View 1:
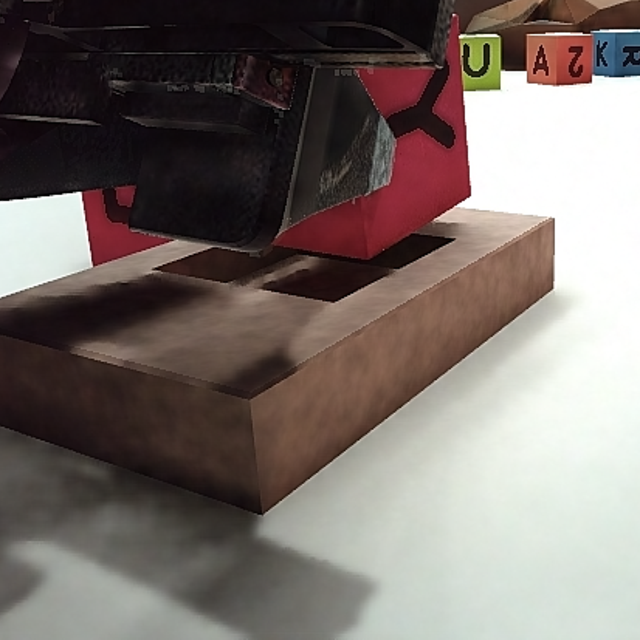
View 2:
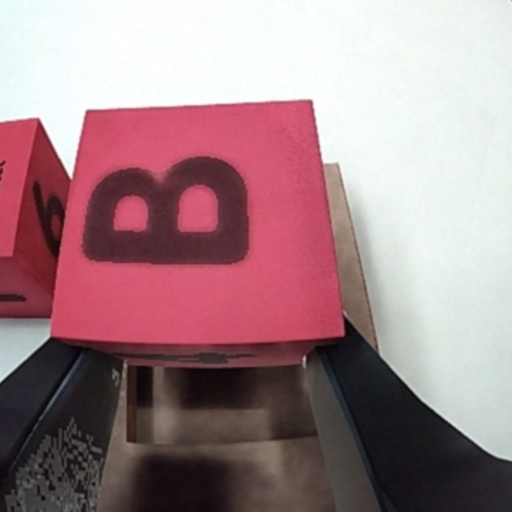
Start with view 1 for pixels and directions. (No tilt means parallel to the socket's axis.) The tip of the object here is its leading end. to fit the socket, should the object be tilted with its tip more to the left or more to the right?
left
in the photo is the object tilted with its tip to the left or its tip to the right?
right
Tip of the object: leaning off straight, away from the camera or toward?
Away
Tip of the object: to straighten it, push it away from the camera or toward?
Toward
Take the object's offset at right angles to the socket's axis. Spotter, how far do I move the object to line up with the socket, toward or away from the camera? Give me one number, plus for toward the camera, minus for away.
+15 mm
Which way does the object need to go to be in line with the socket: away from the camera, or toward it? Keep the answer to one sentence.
It needs to go toward the camera.
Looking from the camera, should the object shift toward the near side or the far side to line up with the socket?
Near side
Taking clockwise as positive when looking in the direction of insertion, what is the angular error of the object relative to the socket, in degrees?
2°
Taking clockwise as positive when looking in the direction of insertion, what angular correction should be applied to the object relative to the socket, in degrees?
-2°
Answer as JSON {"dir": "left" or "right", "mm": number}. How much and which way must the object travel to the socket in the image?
{"dir": "left", "mm": 10}
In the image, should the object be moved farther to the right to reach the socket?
No
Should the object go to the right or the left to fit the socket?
It should go to the left.
